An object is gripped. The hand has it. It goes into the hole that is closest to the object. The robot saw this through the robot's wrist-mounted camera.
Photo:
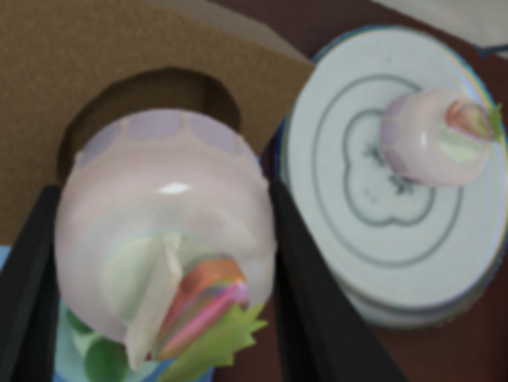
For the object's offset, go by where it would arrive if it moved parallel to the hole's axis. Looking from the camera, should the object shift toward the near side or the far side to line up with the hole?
Near side
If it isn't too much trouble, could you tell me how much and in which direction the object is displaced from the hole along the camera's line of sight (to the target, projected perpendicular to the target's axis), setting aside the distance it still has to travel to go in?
7.1 mm away from the camera
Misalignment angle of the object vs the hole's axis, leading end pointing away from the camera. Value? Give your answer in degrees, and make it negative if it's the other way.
+16
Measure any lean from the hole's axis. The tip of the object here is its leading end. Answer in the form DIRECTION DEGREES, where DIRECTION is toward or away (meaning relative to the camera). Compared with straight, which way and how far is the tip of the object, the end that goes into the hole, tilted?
away 16
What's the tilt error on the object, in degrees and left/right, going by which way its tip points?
16° right
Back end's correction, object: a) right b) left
a
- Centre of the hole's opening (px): (154, 152)
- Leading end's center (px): (167, 196)
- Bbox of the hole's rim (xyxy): [56, 68, 240, 223]
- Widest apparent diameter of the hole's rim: 195 px
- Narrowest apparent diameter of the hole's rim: 141 px
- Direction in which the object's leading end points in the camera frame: [-0.02, -0.40, 0.92]
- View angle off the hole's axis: 44 deg
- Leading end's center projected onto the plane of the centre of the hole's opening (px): (153, 169)
